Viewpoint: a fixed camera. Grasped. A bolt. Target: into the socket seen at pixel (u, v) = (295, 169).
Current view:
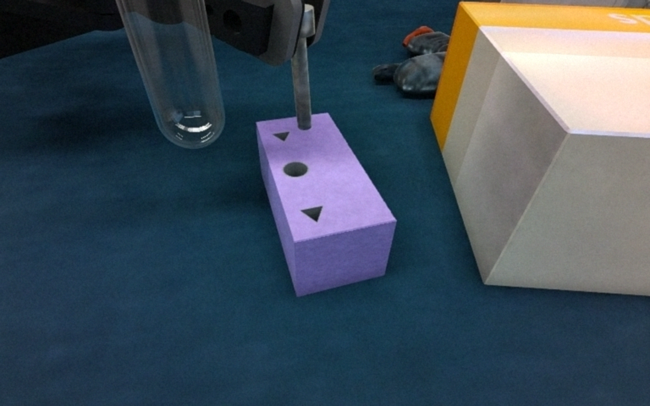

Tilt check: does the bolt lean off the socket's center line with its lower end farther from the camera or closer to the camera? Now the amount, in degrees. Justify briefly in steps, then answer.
If it were straight, the bolt would be seen about 59° from end-on
It's seen about 62° from end-on
Its back end leans 62 - 59 = 3° farther from the camera, so its lower end points closer to the camera
Answer: Closer, 3°
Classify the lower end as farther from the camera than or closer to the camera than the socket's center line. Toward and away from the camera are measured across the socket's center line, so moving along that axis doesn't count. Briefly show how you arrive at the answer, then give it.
Lower end at [304, 127], socket at [295, 169]
Gap along the axis ≈ 14.0 mm
Pushed straight in, it lands at [305, 156]
Its miss has a component of 12.3 px farther from the camera
Scale that way ≈ 1.46 px/mm
Offset = 12.3 / 1.46 = 8.4 mm
Answer: Farther
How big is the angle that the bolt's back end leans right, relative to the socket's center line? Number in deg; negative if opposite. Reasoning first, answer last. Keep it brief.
Lower end at [304, 127]
30 mm back along its center line: [298, 46]
If it were straight, that would be at [303, 47]
The difference has a component of 5.3 px left
At about 3.0 px/mm, that's 5.3 / 3.0 = 1.8 mm
Its back end leans asin(1.8 / 30) = 3° that way, so its lower end points right
Answer: -3
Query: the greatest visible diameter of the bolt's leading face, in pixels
14 px
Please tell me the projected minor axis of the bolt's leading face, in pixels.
7 px
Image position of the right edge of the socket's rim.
[307, 169]
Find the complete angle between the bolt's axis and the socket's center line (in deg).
4°
